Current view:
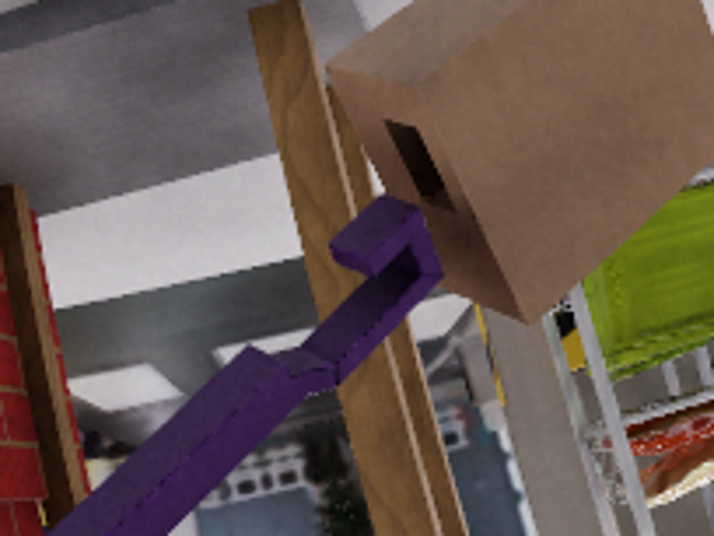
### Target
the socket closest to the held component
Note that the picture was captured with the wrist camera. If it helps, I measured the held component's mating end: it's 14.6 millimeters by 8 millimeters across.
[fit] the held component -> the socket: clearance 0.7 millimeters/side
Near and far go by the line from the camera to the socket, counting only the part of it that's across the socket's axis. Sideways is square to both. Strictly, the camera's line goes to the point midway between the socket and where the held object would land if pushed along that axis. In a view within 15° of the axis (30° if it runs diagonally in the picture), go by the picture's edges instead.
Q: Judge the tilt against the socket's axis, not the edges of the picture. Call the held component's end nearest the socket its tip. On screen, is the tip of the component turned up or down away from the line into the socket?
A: up
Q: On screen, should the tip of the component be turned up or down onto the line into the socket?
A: down
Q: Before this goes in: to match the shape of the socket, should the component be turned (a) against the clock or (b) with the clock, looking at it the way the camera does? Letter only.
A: a
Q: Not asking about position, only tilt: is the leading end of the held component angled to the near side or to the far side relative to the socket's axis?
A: far side
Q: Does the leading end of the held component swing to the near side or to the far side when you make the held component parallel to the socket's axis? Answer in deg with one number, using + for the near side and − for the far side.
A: +6
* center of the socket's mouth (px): (420, 166)
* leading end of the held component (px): (414, 234)
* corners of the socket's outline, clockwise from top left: (382, 118), (416, 127), (458, 214), (423, 202)
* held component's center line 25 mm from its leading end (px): (301, 345)
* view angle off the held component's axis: 63°
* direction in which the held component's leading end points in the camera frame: [0.60, -0.55, 0.59]
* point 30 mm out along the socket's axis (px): (266, 285)
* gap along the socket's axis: 6.9 mm
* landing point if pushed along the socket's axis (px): (447, 207)
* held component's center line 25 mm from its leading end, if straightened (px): (286, 336)
